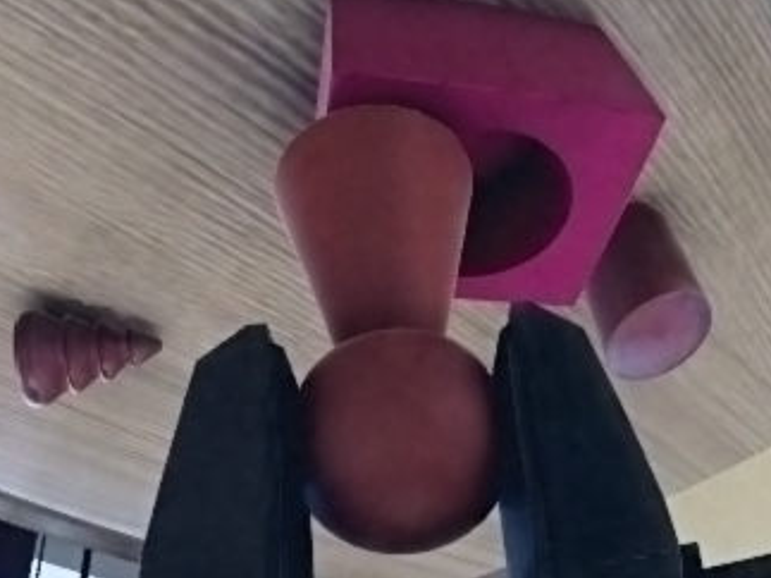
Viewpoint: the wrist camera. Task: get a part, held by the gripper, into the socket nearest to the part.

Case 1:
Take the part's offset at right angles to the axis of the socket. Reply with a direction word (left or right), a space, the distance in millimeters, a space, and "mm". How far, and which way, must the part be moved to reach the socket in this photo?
right 21 mm
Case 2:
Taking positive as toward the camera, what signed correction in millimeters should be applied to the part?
-13 mm
